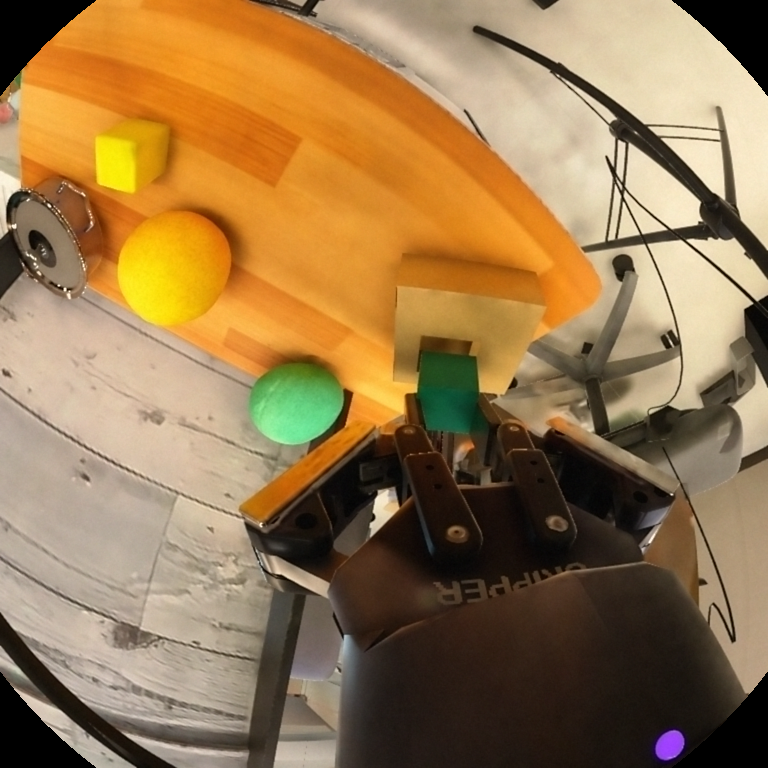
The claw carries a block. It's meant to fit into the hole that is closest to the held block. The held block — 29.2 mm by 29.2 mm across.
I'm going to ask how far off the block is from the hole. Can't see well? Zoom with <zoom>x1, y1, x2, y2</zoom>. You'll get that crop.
<zoom>360, 310, 500, 450</zoom>
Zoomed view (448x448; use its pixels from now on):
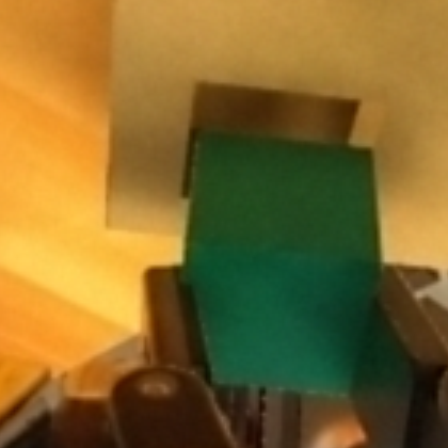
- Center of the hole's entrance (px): (278, 154)
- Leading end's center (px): (277, 206)
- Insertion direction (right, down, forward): [0.14, -0.81, 0.57]
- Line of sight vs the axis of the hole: 50 deg
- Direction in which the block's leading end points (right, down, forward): [0.17, -0.64, 0.75]
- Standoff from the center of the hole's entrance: 7.2 mm
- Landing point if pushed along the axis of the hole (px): (278, 173)
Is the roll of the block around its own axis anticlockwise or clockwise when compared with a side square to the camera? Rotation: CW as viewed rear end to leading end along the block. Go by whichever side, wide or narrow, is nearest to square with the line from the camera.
Clockwise
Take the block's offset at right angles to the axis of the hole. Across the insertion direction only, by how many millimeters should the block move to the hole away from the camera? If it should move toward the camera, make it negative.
-5.4 mm
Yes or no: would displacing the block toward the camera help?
Yes
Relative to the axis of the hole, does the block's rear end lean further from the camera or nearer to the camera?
Nearer
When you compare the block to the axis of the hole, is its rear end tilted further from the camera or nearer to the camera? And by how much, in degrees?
15 deg nearer
